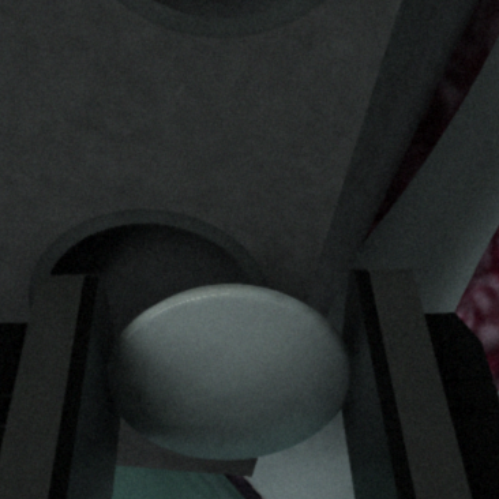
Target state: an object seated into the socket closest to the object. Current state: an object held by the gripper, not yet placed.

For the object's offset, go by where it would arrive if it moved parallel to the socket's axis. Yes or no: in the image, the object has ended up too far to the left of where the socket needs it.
No
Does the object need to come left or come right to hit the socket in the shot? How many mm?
Left, 10 mm
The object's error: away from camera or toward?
Toward the camera.
